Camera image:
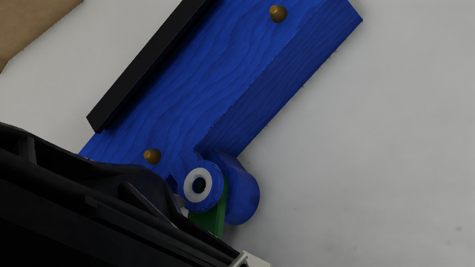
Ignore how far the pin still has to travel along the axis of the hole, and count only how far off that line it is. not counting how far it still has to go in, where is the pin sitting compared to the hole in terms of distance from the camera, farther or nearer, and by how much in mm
farther, 1.5 mm
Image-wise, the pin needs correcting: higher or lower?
Higher
